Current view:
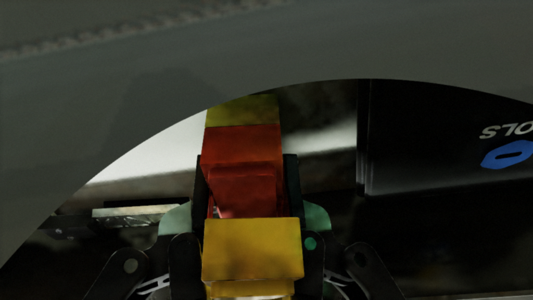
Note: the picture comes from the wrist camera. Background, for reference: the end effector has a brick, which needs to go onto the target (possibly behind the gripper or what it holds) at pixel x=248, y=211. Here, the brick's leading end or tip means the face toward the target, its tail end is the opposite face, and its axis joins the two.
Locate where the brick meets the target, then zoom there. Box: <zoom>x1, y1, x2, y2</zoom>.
<zoom>100, 60, 340, 300</zoom>
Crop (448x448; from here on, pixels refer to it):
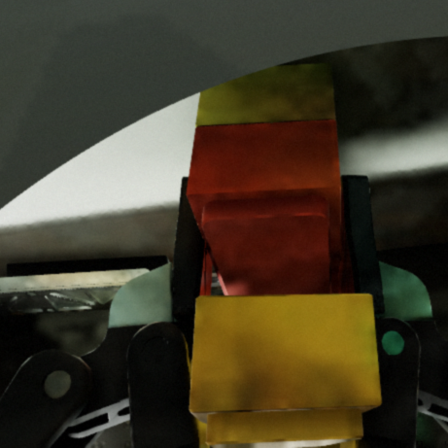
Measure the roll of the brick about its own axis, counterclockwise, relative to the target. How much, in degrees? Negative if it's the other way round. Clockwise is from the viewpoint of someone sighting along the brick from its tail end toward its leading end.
-8.3
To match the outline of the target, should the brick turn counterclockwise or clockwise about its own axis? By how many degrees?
8.3 degrees counterclockwise
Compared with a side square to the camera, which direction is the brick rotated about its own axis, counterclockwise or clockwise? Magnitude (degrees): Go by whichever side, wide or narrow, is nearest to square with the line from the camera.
3.2 degrees clockwise
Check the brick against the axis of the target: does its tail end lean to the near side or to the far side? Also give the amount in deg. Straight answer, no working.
10.4 degrees to the far side
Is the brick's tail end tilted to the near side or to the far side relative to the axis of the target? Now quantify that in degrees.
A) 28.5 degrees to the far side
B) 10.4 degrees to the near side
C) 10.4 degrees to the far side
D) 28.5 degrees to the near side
C
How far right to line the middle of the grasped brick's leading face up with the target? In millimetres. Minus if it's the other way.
0
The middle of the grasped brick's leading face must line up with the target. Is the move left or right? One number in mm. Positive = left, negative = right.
0
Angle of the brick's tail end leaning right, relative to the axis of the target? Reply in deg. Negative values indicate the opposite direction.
1.1
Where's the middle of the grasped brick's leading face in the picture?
x=276, y=330
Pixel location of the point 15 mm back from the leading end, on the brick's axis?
x=277, y=401
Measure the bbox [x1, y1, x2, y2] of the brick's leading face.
[195, 293, 373, 355]
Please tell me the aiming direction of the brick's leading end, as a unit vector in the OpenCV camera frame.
[-0.04, -0.88, 0.47]
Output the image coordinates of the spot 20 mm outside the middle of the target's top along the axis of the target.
x=276, y=364
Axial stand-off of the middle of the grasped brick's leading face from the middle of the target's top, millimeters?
12 mm
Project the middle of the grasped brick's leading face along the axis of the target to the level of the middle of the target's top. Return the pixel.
x=276, y=282
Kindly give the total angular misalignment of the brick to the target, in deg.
10.5
